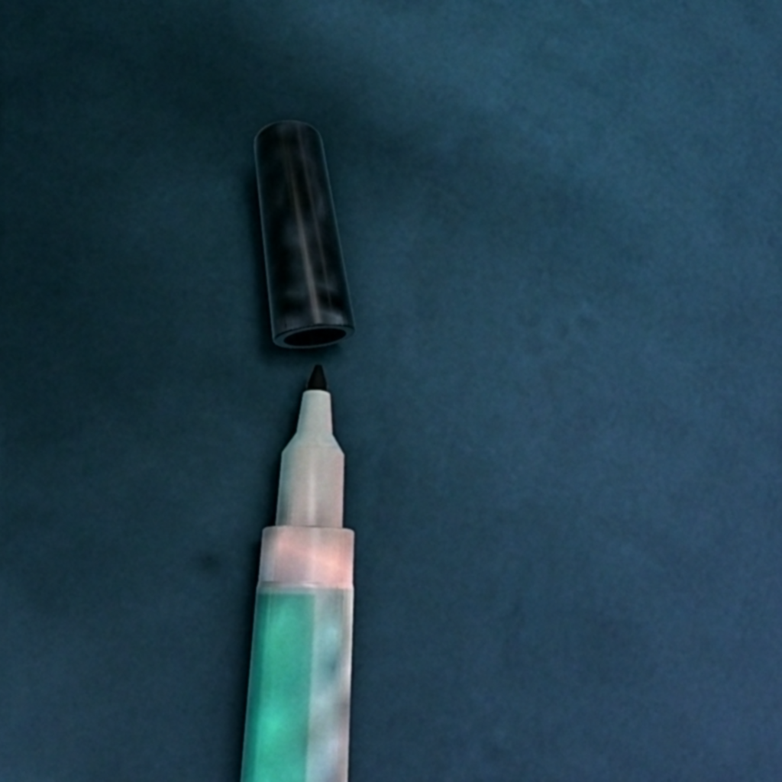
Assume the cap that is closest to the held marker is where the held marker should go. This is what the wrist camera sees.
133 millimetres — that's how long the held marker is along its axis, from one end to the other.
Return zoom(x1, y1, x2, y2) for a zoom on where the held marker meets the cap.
zoom(230, 290, 430, 490)
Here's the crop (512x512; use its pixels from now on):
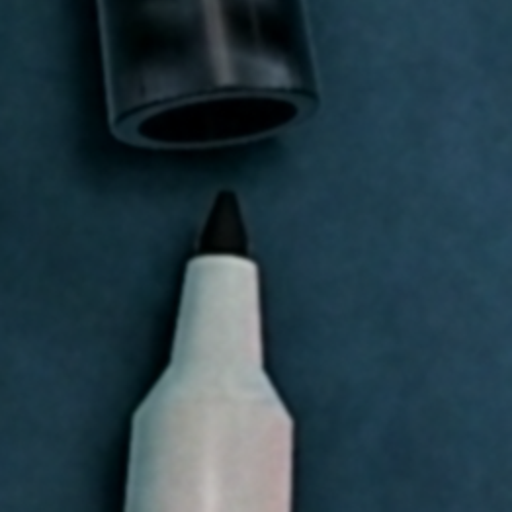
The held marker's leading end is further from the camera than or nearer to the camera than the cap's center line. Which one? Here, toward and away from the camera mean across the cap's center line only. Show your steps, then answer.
Leading end at x=226, y=194, cap at x=218, y=120
Gap along the axis ≈ 5.3 mm
Pushed straight in, it lands at x=217, y=128
Its miss has a component of 7.5 px further from the camera
Scale that way ≈ 3.32 px/mm
Offset = 7.5 / 3.32 = 2.3 mm
Answer: further
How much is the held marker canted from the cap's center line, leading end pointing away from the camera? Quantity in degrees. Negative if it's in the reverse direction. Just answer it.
+9
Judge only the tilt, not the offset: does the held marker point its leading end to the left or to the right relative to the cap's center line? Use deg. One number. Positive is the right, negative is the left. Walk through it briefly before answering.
Leading end at x=226, y=194
20 mm back along its center line: x=212, y=447
If it were straight, that would be at x=261, y=449
The difference has a component of 48.3 px to the left
At about 13.49 px/mm, that's 48.3 / 13.49 = 3.6 mm
Its back end leans asin(3.6 / 20) = 10° that way, so its leading end points to the right
Answer: +10
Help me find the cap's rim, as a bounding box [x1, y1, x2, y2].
[137, 96, 298, 143]
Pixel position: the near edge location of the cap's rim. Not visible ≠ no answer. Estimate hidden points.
x=215, y=98
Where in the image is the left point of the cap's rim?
x=137, y=131
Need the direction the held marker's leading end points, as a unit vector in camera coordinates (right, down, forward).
[0.01, -0.94, 0.33]
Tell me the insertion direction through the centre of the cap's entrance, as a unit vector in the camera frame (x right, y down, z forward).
[-0.15, -0.98, 0.15]
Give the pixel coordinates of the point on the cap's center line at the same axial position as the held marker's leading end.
x=227, y=187
